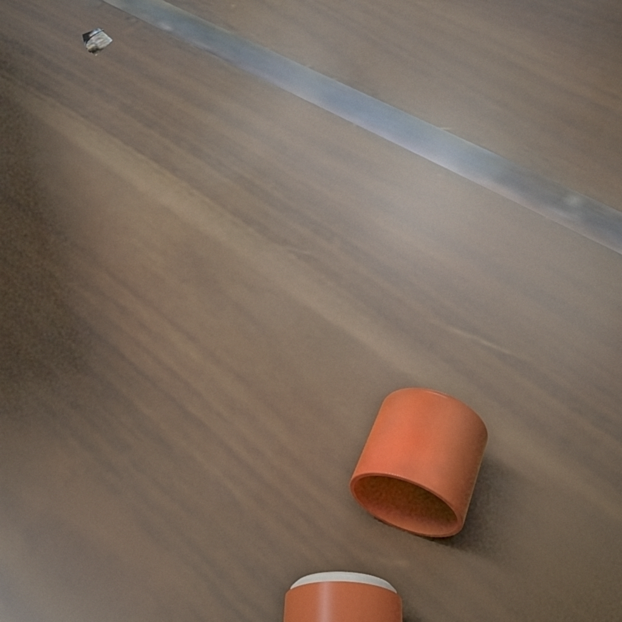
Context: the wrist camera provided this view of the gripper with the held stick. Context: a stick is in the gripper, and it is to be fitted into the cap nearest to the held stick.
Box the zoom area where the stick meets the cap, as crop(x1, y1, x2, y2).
crop(270, 382, 510, 622)
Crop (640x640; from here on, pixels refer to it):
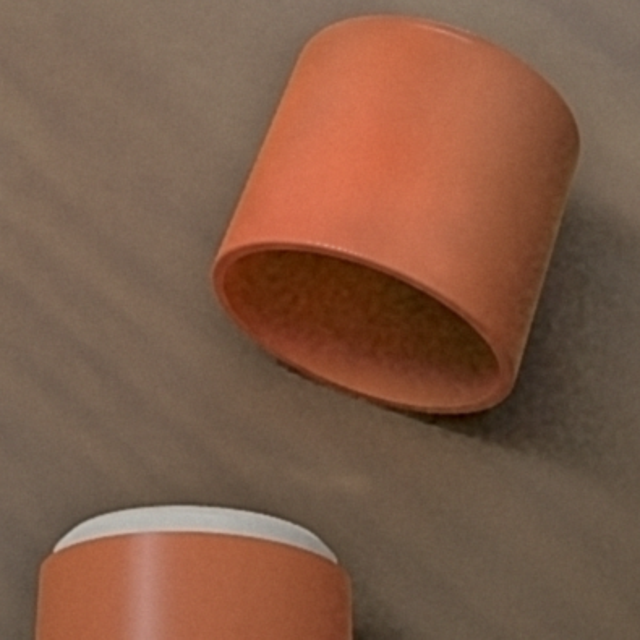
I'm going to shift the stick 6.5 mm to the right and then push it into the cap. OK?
Not yet. Tilt the stick's rear end 19.7 degrees to the left, pivoting on its leading end. Then make that move, and push it straight in.
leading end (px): (195, 548)
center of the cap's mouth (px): (358, 331)
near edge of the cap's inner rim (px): (382, 271)
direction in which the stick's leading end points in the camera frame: [0.05, -0.79, 0.61]
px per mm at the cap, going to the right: 11.8
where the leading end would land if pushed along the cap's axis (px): (287, 304)
